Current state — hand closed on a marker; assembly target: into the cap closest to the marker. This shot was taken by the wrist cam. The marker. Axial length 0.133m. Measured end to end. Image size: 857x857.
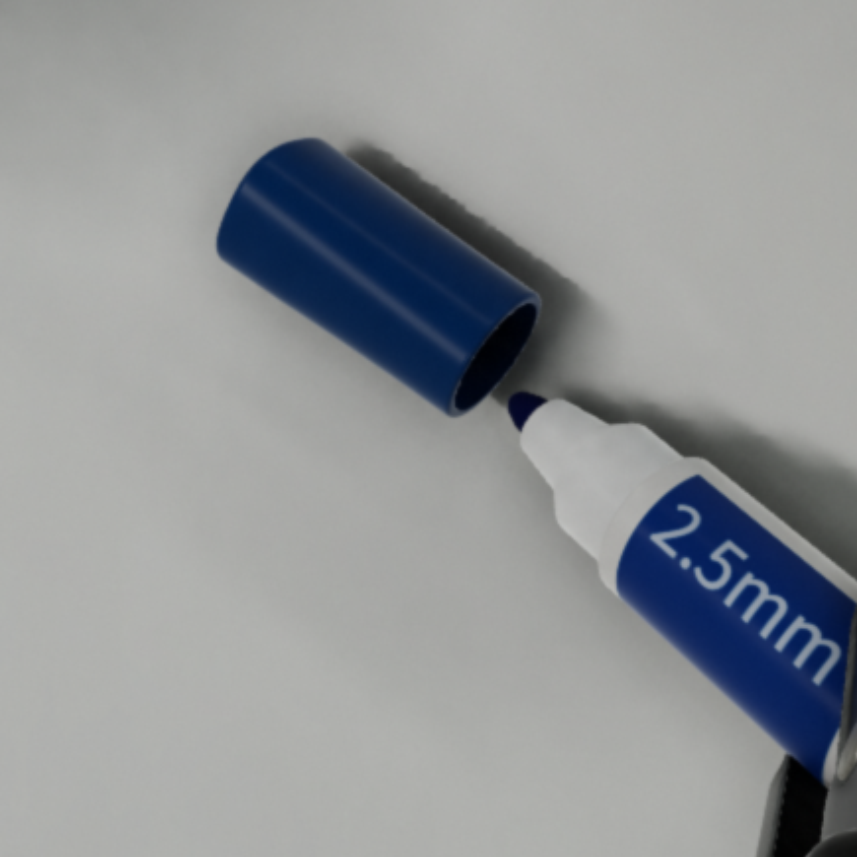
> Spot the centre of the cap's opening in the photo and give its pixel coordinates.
(496, 357)

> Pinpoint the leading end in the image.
(512, 397)

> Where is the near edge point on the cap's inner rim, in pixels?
(482, 346)

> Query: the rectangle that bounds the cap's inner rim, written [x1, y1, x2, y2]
[455, 304, 536, 410]

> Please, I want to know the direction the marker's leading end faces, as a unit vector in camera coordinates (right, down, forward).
[-0.69, -0.44, 0.58]

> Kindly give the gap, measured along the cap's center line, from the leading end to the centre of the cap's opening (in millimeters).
4 mm

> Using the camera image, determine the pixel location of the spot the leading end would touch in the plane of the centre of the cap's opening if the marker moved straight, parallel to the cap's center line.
(485, 378)

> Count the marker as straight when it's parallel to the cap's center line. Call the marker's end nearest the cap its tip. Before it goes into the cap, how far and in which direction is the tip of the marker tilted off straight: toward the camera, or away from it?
23° away from the camera

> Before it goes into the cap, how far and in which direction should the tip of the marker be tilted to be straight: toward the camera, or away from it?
23° toward the camera

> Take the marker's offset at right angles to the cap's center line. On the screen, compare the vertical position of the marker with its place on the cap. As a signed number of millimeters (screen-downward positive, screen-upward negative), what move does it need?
-3 mm
